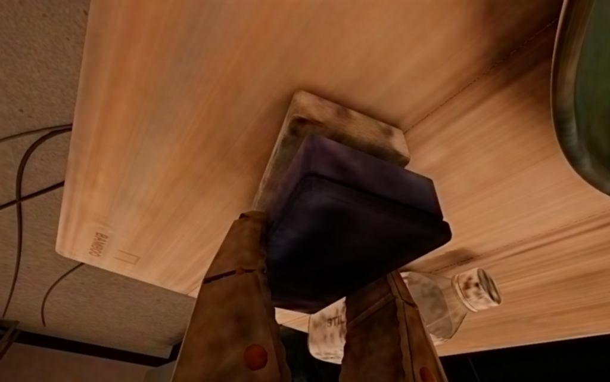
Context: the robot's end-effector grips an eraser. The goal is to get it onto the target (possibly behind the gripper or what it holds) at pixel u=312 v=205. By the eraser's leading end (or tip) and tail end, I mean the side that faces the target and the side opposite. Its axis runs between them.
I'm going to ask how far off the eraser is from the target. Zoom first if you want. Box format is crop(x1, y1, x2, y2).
crop(150, 40, 460, 350)
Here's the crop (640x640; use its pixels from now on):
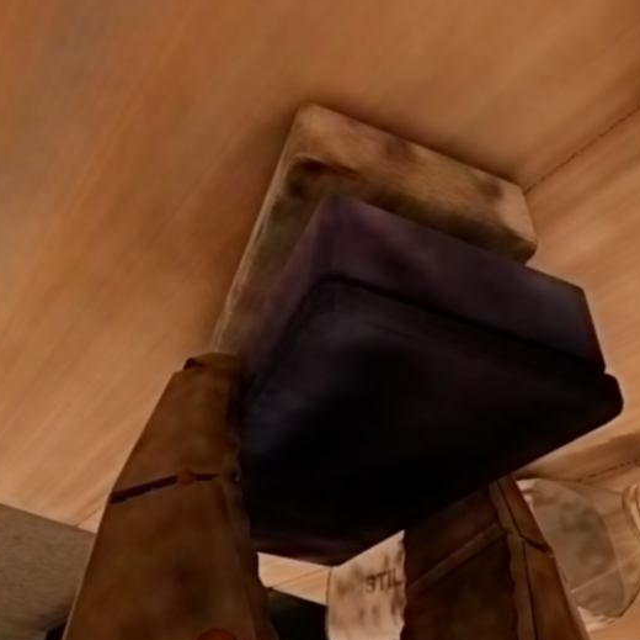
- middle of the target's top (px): [335, 341]
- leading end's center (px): [335, 387]
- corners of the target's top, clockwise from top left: [292, 149], [548, 246], [359, 449], [191, 406]
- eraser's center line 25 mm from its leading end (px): [328, 473]
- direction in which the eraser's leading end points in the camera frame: [0.08, -0.78, 0.63]

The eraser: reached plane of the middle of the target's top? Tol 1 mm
no
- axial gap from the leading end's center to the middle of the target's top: 12.6 mm
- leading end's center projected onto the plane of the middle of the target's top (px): [337, 352]

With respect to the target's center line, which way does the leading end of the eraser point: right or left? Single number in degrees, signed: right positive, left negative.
1

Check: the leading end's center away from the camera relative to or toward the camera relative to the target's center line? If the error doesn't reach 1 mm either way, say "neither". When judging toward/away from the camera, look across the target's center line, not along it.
away

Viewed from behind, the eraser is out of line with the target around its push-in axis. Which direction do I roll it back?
Counterclockwise

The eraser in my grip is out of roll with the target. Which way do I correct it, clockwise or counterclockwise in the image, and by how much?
Counterclockwise, by 2°.

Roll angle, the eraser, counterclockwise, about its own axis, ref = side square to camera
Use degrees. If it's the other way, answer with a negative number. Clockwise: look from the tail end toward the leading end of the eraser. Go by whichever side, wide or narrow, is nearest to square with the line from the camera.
-22

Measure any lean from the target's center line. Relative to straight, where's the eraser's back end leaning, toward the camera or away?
It's leaning away from the camera.

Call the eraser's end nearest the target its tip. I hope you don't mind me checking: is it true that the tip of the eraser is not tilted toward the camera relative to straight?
No
